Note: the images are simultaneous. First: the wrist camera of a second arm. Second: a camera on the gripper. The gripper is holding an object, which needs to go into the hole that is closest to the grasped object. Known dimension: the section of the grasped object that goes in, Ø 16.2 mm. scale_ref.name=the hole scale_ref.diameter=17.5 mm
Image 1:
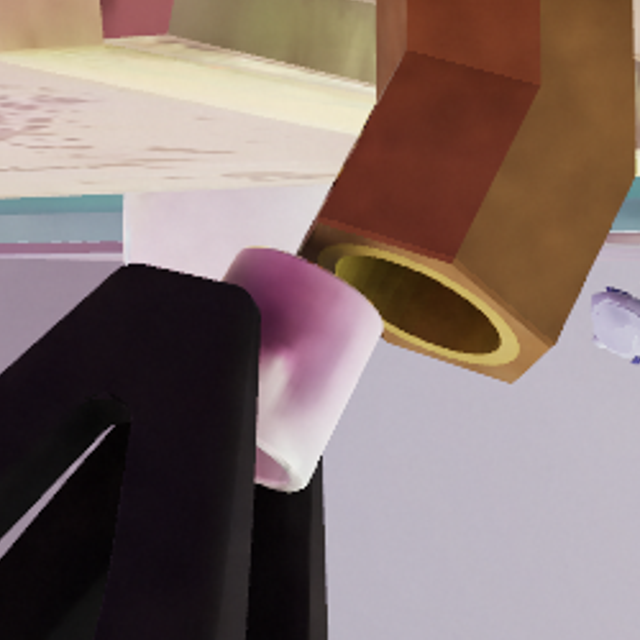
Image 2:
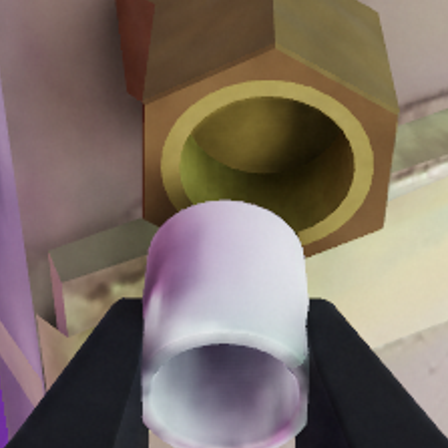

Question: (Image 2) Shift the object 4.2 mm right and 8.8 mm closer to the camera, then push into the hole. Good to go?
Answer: Yes. It's already straight, so go ahead.
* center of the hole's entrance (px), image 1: (417, 305)
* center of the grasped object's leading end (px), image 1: (310, 290)
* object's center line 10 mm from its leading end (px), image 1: (263, 378)
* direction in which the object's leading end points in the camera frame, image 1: [0.46, -0.81, 0.37]
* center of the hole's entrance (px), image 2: (266, 169)
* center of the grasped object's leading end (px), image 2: (225, 259)
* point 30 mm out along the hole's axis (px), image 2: (275, 410)
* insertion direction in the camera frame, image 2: [0.03, -0.48, 0.88]
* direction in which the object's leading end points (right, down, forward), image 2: [0.03, -0.49, 0.87]
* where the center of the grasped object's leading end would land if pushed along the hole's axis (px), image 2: (225, 237)
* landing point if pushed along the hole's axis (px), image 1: (326, 261)
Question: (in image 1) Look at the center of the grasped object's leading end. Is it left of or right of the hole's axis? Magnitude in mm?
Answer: 9.8 mm left
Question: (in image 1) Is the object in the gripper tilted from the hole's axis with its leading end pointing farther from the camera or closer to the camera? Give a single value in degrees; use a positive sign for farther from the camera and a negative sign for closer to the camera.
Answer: -1
